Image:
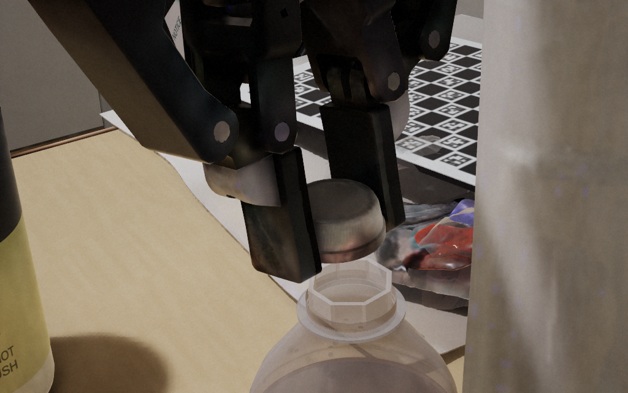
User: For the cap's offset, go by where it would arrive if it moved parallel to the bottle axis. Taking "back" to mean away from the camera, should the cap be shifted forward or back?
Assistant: forward

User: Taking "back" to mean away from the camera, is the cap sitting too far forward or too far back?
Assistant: too far back

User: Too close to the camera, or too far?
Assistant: Too far.

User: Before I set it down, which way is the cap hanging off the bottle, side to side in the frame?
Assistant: Left

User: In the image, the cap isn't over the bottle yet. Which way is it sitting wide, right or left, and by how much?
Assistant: Left, 4 mm
